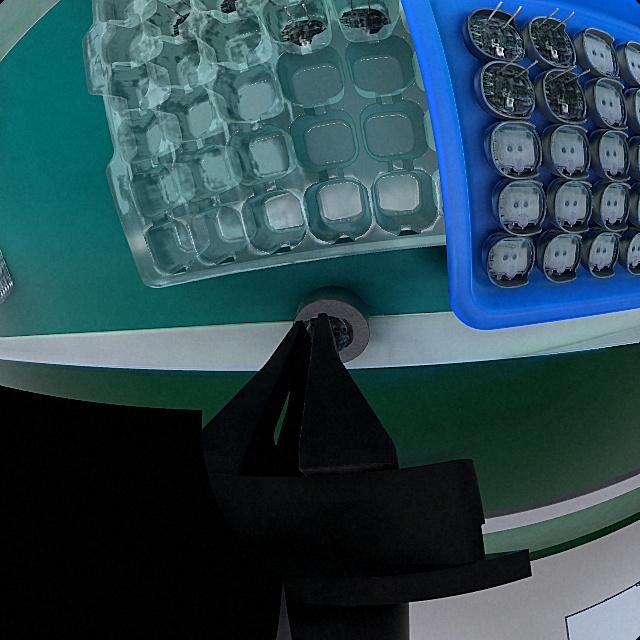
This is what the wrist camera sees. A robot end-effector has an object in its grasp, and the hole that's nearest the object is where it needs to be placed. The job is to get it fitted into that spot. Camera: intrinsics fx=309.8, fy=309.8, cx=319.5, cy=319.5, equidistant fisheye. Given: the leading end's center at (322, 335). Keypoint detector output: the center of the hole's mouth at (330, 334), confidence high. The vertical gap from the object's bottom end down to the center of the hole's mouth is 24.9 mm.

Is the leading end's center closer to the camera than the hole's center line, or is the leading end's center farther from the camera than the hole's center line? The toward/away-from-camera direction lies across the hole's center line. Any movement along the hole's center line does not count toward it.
closer
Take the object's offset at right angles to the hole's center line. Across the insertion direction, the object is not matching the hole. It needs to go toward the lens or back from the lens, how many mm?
Back from the lens, 15.1 mm.
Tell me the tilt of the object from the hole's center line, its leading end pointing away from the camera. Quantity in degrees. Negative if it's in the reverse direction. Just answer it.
7.3
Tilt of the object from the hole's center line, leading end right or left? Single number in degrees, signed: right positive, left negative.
-0.4
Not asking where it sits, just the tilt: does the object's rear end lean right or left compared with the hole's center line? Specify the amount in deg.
right, 0.4°
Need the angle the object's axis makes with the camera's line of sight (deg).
27.1°
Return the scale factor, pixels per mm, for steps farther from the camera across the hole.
1.4
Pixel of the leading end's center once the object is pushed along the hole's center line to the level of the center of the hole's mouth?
(328, 310)
